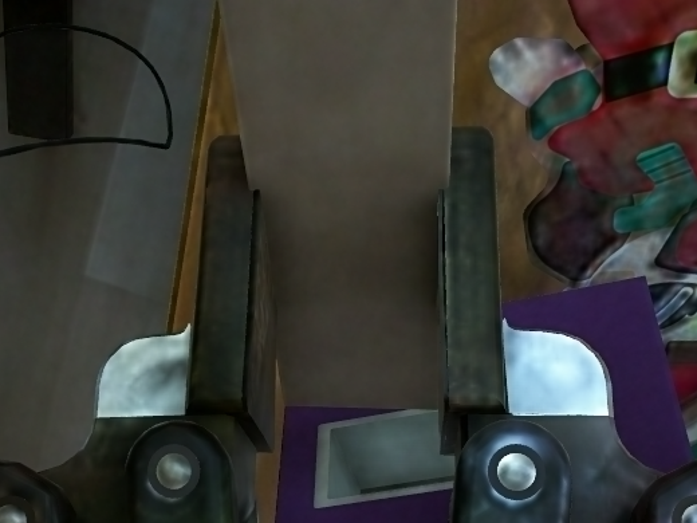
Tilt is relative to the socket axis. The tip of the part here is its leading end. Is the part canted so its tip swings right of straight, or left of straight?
Left

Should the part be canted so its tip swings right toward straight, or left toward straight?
Right

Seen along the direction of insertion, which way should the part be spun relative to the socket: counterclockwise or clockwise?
It should be spun counterclockwise.

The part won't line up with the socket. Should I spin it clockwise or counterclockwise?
Spin it 3° counterclockwise.

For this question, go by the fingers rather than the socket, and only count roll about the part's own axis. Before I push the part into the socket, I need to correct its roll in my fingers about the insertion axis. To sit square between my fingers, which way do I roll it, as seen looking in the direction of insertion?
Counterclockwise

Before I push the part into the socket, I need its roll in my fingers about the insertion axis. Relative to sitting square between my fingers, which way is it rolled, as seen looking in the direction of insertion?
Clockwise

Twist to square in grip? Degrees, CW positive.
-2°

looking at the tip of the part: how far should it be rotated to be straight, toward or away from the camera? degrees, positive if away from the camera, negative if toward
-10°

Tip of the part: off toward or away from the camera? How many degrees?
Away, 10°

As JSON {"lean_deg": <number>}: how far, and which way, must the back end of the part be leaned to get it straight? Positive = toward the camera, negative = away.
{"lean_deg": -10}
